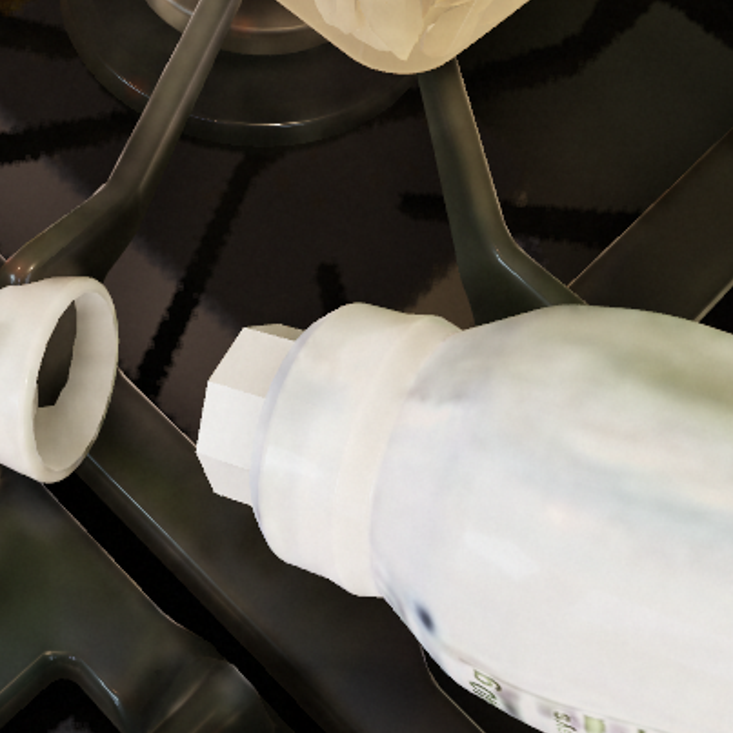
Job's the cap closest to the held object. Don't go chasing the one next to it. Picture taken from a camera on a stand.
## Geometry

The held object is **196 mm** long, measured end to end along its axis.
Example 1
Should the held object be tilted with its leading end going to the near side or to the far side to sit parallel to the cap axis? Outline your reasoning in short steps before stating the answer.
If it were straight, the held object would be seen about 74° from end-on
It's seen about 62° from end-on
Its back end leans 74 - 62 = 12° to the near side, so its leading end points to the far side
=> near side
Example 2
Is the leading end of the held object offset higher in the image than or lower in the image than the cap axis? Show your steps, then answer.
Leading end at (246,406), cap at (76,381)
Gap along the axis ≈ 27.2 mm
Pushed straight in, it lands at (78,371)
Its miss has a component of 10.2 px toward the top of the picture
Scale that way ≈ 6.58 px/mm
Offset = 10.2 / 6.58 = 1.6 mm
=> higher
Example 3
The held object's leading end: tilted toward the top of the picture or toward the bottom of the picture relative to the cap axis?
up
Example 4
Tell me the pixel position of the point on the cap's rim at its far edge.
(110,388)
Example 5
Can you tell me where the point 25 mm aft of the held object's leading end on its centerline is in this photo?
(402,455)
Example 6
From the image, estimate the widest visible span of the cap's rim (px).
181
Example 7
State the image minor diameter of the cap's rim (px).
73
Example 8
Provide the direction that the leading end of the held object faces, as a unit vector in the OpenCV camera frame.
[-0.84, -0.22, 0.50]
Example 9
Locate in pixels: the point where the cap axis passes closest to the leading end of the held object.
(244,417)
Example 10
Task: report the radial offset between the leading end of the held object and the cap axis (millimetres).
1.5
